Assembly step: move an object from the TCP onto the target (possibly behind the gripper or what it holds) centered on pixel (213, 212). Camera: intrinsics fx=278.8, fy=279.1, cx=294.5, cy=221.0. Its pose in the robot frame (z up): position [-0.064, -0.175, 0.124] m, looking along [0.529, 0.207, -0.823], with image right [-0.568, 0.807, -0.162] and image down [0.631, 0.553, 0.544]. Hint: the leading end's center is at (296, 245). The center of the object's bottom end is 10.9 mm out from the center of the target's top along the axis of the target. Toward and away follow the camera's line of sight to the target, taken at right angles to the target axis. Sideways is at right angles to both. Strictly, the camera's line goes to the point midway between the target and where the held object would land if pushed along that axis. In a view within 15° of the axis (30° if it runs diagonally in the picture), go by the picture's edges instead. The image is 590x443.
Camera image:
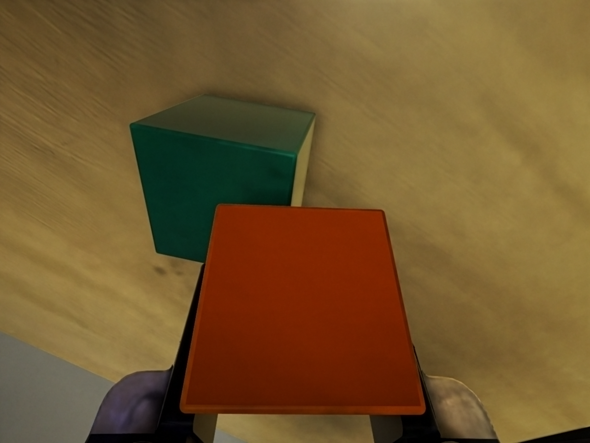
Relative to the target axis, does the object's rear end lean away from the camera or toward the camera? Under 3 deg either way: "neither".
Away
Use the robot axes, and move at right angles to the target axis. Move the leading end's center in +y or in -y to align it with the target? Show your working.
Move right ≈ -27.1 mm, along [-0.15, 0.99, 0.00]
Move away from the camera ≈ 12.1 mm, along [0.99, 0.15, 0.00]
y: -27.1 × 0.99 + 12.1 × 0.15 = -25.0 mm
Final answer: -y
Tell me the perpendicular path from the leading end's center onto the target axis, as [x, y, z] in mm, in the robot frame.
[16.0, -24.9, 0.0]
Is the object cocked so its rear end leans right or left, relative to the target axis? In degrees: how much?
Right, 18 deg
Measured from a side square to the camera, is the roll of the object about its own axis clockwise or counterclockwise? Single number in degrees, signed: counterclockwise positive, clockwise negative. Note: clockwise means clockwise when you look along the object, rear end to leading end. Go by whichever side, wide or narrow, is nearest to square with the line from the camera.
-3
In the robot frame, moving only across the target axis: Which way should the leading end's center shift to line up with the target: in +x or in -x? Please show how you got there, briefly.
Move right ≈ -27.1 mm, along [-0.15, 0.99, 0.00]
Move away from the camera ≈ 12.1 mm, along [0.99, 0.15, 0.00]
x: -27.1 × -0.15 + 12.1 × 0.99 = 16.0 mm
Final answer: +x
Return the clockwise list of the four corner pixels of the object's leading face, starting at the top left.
(215, 201), (385, 207), (349, 273), (236, 270)
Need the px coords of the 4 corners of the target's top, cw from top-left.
(126, 122), (297, 153), (280, 281), (154, 254)
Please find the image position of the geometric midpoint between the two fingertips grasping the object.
(295, 281)
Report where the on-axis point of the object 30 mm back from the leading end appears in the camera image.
(296, 360)
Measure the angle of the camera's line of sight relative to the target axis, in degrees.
40 deg
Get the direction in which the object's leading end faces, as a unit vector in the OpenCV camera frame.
[0.01, -0.84, 0.55]
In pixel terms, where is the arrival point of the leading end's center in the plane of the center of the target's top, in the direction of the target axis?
(302, 224)
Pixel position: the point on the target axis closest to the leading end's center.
(199, 231)
